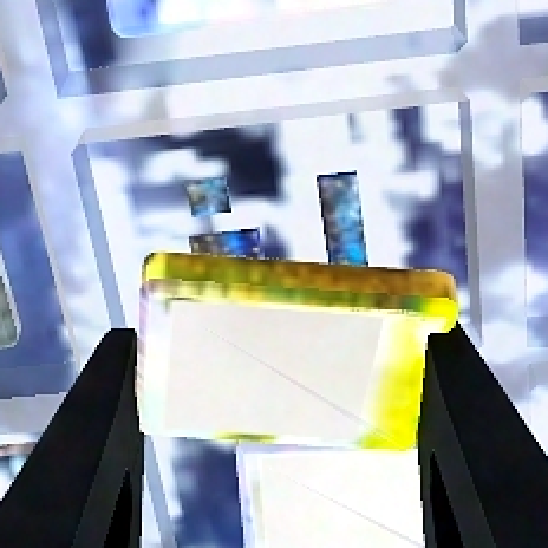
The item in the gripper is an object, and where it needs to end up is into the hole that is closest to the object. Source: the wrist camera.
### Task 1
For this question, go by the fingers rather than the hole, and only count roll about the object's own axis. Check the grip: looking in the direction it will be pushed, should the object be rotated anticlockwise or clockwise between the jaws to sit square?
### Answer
It should be rotated anticlockwise between the jaws.
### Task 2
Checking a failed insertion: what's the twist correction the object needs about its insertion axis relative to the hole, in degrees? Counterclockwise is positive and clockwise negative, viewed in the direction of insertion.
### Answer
13°
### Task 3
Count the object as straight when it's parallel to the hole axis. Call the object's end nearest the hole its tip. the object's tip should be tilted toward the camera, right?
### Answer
no
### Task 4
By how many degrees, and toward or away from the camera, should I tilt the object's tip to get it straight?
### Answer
13 degrees, away from the camera.
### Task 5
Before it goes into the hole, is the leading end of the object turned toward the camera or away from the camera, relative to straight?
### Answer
toward
